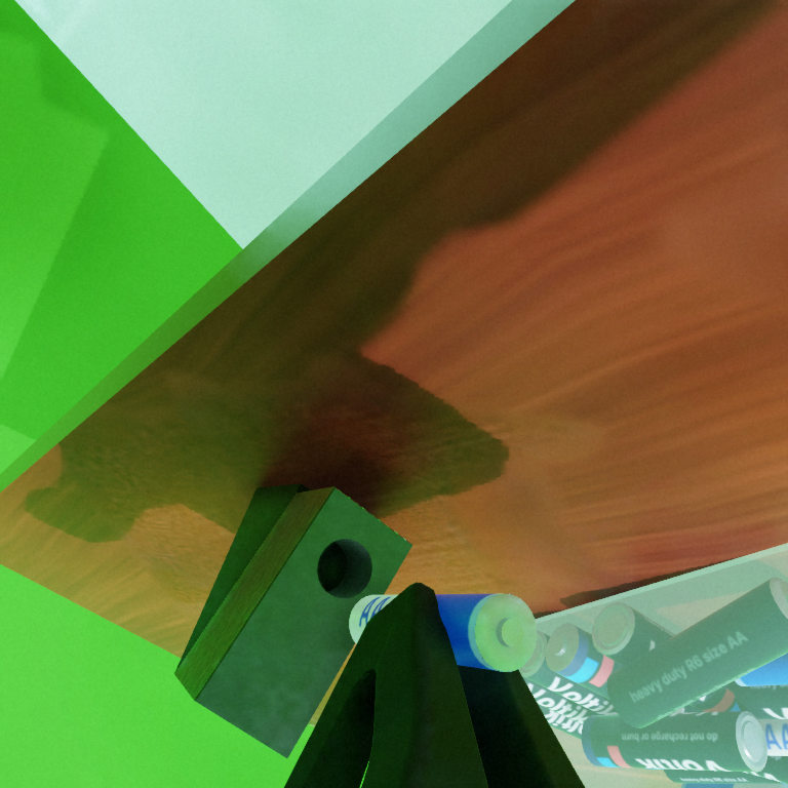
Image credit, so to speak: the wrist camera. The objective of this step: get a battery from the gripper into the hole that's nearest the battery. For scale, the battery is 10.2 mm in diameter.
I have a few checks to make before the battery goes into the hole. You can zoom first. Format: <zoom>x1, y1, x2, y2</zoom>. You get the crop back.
<zoom>270, 450, 510, 690</zoom>
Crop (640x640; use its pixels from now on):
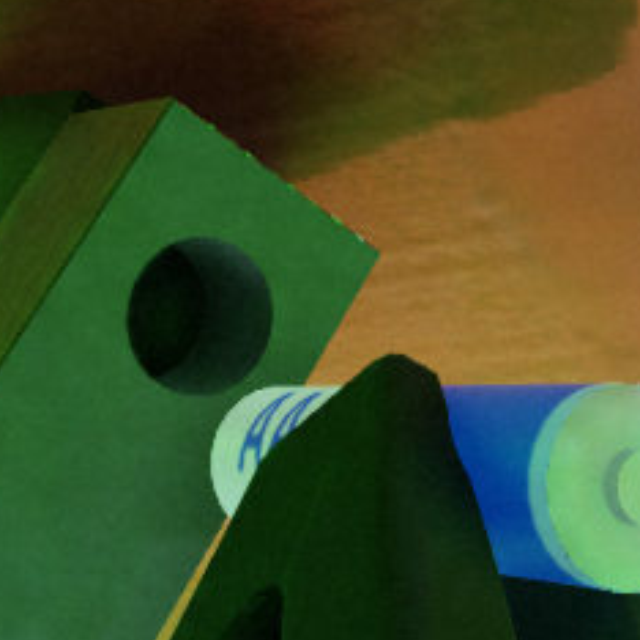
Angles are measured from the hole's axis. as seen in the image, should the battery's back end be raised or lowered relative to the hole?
it should be lowered.
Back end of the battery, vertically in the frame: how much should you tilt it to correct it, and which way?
5°, down
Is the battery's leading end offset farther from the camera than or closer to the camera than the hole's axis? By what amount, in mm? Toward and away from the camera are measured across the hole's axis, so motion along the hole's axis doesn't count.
Closer, 0.3 mm
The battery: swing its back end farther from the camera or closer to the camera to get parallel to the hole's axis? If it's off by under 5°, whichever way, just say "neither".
neither
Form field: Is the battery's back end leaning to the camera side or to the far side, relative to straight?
The back end leans 2° to the far side.
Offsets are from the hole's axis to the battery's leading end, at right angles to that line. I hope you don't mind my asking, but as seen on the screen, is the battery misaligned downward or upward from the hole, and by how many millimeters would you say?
Downward, 9.3 mm
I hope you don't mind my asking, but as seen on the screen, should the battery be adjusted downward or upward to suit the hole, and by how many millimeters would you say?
Upward, 9.3 mm
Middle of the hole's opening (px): [201, 316]
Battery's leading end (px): [275, 462]
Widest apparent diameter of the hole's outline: 161 px
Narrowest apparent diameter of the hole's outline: 145 px
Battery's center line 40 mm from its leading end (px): [588, 483]
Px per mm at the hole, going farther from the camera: 11.4
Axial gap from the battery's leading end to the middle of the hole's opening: 22.1 mm
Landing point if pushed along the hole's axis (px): [173, 431]
